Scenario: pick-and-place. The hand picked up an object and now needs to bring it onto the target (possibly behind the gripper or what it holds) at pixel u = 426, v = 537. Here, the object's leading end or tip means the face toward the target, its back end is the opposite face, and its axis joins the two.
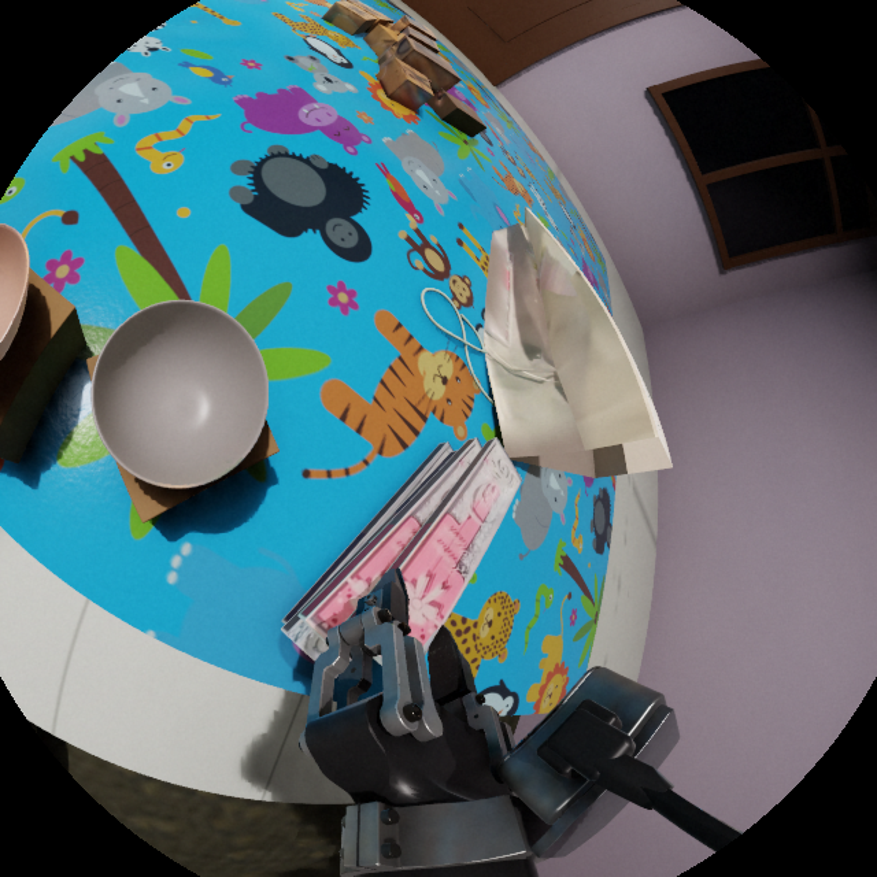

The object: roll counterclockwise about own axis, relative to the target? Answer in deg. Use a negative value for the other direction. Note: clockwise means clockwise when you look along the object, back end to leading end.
-1

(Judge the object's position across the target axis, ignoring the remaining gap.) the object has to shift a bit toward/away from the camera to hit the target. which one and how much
toward, 9.9 mm

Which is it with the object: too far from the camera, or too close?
Too far from the camera, 9.9 mm.

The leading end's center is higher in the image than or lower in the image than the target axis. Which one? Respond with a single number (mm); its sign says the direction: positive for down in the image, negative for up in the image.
-0.7

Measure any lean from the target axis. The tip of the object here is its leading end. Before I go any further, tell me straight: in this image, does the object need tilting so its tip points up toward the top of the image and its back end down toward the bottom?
Yes

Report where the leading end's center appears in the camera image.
(451, 537)

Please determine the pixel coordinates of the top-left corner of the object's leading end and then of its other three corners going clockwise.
(486, 440), (512, 483), (395, 678), (339, 626)

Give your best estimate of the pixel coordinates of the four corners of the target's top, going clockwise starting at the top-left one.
(478, 436), (499, 481), (354, 668), (305, 620)

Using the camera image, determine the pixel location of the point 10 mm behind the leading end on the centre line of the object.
(462, 535)

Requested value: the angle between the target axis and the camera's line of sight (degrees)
44 degrees

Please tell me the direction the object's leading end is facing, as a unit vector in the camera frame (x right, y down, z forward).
[-0.70, 0.33, 0.63]

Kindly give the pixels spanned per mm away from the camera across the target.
1.0

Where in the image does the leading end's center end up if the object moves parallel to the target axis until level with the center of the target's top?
(436, 536)
